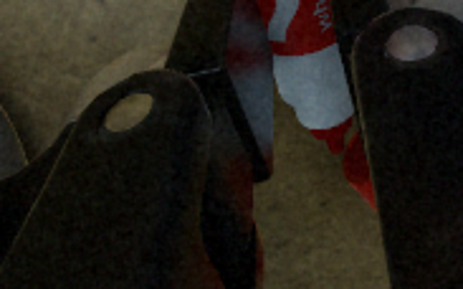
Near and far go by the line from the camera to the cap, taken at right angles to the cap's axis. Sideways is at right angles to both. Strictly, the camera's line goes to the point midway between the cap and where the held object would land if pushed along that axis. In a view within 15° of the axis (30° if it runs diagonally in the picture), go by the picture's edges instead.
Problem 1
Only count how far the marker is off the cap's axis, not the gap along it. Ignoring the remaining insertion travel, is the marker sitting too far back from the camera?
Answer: No.
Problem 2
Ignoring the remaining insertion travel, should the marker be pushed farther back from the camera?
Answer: Yes.
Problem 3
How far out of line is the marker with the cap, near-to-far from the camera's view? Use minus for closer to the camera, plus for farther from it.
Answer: -5 mm
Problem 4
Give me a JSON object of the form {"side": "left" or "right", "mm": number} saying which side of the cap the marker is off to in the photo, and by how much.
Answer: {"side": "left", "mm": 5}
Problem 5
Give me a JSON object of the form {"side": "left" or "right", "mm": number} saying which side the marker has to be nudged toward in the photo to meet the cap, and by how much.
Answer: {"side": "right", "mm": 5}
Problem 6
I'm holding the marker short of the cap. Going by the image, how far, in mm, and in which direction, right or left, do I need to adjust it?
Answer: 5 mm, right
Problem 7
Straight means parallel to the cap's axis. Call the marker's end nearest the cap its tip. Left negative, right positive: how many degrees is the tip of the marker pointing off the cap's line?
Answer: -24°
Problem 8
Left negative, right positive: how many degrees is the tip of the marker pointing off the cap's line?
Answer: -24°
